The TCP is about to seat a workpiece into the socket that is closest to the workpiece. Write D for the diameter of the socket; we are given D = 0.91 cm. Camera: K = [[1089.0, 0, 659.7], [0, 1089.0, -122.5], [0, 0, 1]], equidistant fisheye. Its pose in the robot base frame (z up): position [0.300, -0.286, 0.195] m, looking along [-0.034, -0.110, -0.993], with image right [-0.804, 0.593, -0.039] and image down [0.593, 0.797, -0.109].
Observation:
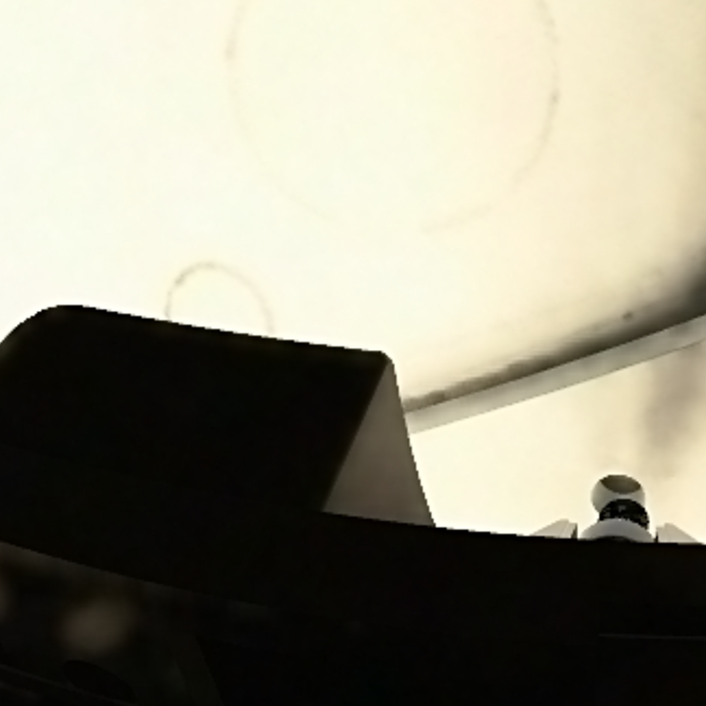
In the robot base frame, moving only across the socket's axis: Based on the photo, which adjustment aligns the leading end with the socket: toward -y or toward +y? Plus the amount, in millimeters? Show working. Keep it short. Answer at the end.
Move to the right ≈ -1.5 mm, along [-0.71, 0.71, 0.00]
Move further from the camera ≈ 2.3 mm, along [0.71, 0.71, 0.00]
y: -1.5 × 0.71 + 2.3 × 0.71 = 0.6 mm
=> +y, 0.6 mm
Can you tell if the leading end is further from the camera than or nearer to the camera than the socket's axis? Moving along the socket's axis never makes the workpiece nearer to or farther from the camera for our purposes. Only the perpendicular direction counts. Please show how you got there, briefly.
Leading end at (623, 520), socket at (618, 498)
Gap along the axis ≈ 12.5 mm
Pushed straight in, it lands at (629, 488)
Its miss has a component of 11.5 px nearer to the camera
Scale that way ≈ 5.0 px/mm
Offset = 11.5 / 5.0 = 2.3 mm
=> nearer
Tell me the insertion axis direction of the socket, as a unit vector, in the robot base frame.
[0.00, 0.00, -1.00]
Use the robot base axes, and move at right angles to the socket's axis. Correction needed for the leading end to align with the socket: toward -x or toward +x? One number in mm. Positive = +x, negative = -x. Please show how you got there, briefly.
Move to the right ≈ -1.5 mm, along [-0.71, 0.71, 0.00]
Move further from the camera ≈ 2.3 mm, along [0.71, 0.71, 0.00]
x: -1.5 × -0.71 + 2.3 × 0.71 = 2.7 mm
=> +2.7
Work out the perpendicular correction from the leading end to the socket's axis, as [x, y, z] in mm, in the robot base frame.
[2.7, 0.5, 0.0]
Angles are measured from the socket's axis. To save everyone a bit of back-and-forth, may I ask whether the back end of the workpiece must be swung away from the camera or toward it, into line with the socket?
Away
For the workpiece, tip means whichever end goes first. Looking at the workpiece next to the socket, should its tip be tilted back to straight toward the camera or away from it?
Its tip should be tilted back toward the camera.
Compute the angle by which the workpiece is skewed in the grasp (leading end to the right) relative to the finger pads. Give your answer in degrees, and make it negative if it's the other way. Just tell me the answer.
+3
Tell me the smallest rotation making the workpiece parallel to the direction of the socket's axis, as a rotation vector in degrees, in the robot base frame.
[-7, 6, 0]
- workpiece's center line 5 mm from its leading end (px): (621, 530)
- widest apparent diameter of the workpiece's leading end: 51 px
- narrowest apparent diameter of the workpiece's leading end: 45 px
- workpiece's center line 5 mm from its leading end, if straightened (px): (621, 534)
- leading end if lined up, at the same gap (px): (612, 530)
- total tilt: 9 degrees
